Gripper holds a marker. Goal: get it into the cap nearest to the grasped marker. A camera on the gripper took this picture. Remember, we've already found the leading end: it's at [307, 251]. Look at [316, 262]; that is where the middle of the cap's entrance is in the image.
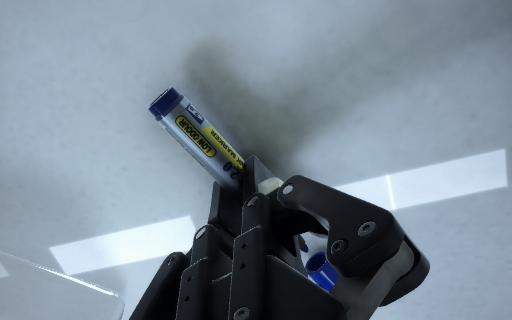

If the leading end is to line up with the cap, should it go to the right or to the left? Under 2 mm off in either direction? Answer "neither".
neither
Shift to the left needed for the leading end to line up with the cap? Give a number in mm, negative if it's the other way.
0.5
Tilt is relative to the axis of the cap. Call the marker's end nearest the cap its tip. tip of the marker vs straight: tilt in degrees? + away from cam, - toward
+4.5°
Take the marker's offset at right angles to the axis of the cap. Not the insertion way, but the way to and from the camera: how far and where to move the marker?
2.4 mm farther from the camera
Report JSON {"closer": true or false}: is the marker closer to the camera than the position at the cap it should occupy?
{"closer": true}
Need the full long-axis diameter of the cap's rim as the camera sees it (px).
22 px
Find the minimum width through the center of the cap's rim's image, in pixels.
13 px
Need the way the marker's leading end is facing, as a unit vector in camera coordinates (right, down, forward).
[0.63, 0.69, 0.36]
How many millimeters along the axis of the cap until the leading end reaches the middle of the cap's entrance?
11.0 mm
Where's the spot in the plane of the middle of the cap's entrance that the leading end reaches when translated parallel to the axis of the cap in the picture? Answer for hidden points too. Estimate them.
[318, 263]
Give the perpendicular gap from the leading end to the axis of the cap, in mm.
2.4 mm
